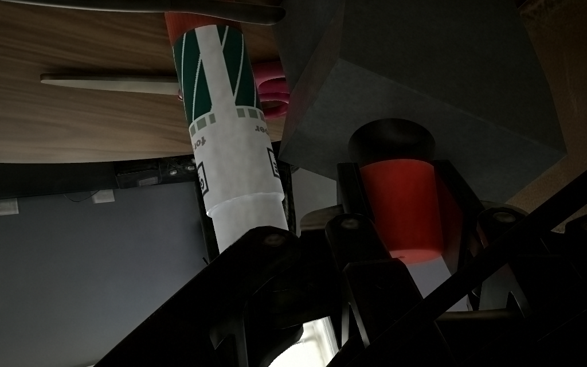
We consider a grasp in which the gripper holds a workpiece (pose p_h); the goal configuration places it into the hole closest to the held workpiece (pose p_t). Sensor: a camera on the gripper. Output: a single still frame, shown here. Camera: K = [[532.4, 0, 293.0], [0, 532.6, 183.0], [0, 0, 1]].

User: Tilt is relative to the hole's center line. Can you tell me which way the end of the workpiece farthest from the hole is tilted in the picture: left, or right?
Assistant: Right

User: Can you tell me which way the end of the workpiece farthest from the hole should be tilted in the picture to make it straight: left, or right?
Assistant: Left

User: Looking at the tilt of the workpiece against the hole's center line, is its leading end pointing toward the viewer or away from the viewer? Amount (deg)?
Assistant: Toward, 20°

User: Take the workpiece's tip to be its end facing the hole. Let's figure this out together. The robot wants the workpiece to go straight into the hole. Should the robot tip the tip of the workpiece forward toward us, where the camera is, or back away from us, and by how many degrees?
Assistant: Back away from us, 20 degrees.

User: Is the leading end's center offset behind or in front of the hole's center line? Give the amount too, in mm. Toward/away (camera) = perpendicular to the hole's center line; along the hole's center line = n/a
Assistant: 0 mm

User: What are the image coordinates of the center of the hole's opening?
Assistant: [391, 149]

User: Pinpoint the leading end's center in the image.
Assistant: [392, 175]

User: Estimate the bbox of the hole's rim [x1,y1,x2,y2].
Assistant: [347, 118, 436, 178]

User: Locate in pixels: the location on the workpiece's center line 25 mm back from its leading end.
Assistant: [401, 252]

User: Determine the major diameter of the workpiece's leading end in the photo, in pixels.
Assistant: 85 px

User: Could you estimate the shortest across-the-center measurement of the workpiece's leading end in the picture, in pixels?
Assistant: 29 px

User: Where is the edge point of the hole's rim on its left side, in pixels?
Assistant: [347, 149]

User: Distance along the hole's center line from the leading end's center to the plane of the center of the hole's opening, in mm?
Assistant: 11 mm

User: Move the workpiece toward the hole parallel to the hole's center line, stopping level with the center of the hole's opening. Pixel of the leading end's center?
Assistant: [392, 149]

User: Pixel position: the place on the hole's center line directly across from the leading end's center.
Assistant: [390, 175]
